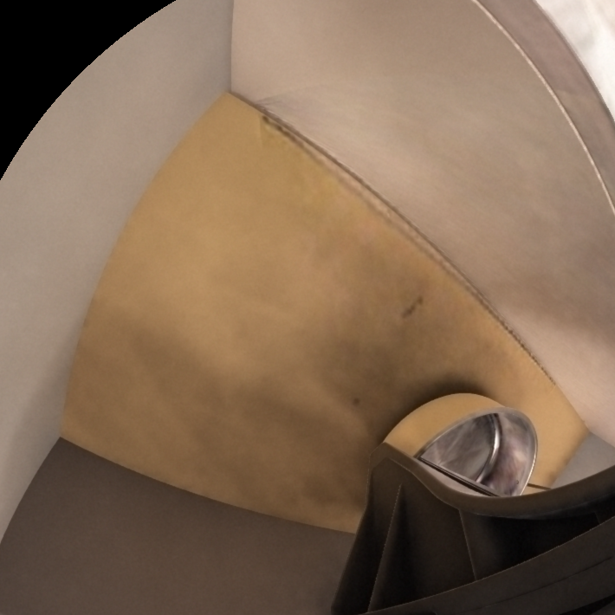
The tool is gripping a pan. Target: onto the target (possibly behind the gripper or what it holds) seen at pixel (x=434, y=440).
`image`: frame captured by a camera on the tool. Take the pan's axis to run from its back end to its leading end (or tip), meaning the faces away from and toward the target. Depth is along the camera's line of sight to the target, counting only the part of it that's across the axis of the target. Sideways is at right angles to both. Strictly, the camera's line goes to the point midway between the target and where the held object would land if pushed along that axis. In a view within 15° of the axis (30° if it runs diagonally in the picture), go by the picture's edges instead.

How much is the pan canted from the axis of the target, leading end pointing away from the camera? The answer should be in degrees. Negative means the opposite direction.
1
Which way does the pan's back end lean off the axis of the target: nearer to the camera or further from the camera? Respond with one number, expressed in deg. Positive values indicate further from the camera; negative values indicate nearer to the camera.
-1
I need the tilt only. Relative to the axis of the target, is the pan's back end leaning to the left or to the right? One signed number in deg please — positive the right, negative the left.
1
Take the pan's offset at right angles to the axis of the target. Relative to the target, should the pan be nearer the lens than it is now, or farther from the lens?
Nearer
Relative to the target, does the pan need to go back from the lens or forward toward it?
Forward toward the lens, 13 mm.
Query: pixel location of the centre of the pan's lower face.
[437, 463]
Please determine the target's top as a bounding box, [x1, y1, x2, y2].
[59, 89, 591, 550]
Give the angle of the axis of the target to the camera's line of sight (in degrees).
47°
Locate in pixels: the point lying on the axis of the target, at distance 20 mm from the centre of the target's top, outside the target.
[454, 461]
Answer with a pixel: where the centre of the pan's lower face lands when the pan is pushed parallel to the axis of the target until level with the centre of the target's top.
[435, 461]
